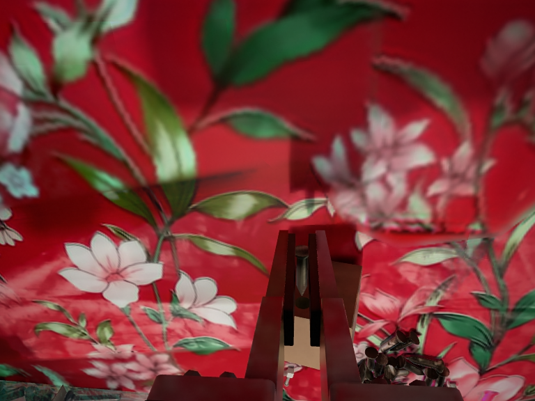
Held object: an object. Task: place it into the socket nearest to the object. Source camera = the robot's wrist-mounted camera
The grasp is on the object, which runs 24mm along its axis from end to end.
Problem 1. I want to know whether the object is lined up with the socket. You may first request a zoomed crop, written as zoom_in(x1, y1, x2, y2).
zoom_in(260, 240, 380, 360)
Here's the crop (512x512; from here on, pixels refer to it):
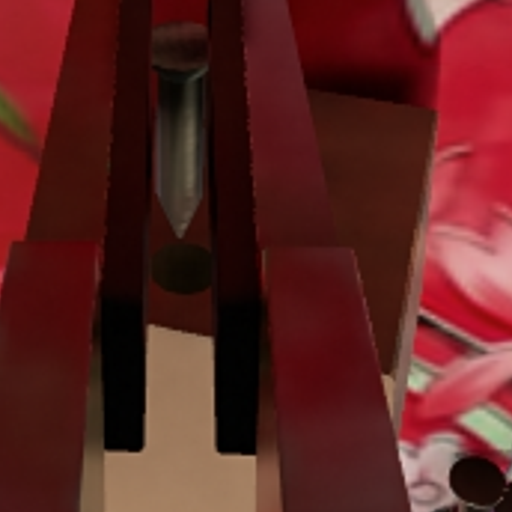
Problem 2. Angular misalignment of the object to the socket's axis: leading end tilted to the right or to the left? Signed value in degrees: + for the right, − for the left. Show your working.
Leading end at (179, 236)
20 mm back along its center line: (180, 79)
If it were straight, that would be at (179, 82)
The difference has a component of 0.7 px to the right
At about 10.3 px/mm, that's 0.7 / 10.3 = 0.1 mm
Its back end leans asin(0.1 / 20) = 0° that way
Final answer: 0
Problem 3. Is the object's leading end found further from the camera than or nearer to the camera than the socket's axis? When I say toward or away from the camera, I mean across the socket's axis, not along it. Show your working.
Leading end at (179, 236), socket at (183, 268)
Gap along the axis ≈ 8.0 mm
Pushed straight in, it lands at (179, 292)
Its miss has a component of 24.1 px nearer to the camera
Scale that way ≈ 6.89 px/mm
Offset = 24.1 / 6.89 = 3.5 mm
Final answer: nearer
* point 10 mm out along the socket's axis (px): (183, 198)
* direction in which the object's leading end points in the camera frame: [0.04, 0.88, 0.47]
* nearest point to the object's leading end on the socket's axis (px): (183, 212)
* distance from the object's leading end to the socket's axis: 3.5 mm
